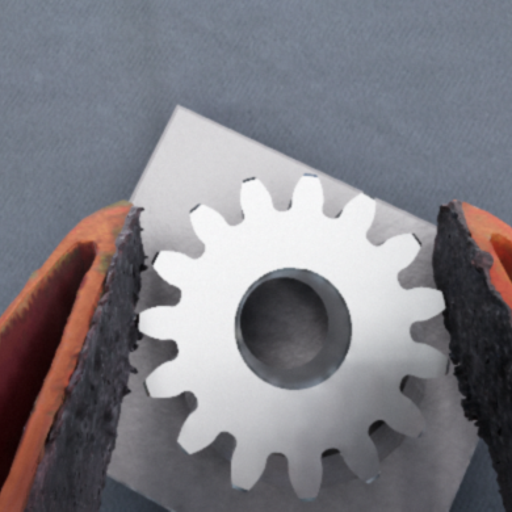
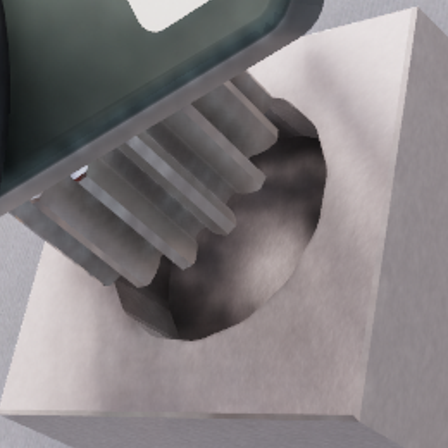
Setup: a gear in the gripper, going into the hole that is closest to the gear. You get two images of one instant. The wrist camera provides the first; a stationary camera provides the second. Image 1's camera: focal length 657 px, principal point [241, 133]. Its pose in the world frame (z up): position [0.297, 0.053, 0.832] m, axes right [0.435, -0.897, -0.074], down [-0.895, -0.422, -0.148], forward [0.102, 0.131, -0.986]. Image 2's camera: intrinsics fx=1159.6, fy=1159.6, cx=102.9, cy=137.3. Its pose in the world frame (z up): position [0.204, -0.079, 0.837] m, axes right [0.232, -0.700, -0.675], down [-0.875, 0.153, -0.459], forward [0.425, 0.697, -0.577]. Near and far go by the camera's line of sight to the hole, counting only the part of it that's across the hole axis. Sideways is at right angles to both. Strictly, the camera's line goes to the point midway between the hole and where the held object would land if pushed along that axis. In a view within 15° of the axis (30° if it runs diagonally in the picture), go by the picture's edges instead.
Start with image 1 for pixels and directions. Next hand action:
Swing the gear's tail end 3° left and 6° down in the image, pivoting on its leading end. Shift the gear 3.0 mm right and 6.8 mm down in the image. Then guide it straight in.
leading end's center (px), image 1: [284, 322]
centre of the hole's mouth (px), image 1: [301, 357]
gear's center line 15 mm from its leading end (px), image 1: [288, 324]
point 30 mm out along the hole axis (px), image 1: [305, 400]
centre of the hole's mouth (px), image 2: [211, 212]
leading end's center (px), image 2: [170, 176]
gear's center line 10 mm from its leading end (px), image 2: [133, 142]
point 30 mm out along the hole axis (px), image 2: [85, 127]
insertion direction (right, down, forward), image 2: [0.68, 0.46, 0.58]
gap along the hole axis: 5.4 mm
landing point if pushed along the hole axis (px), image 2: [191, 190]
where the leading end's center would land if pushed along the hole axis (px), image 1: [284, 318]
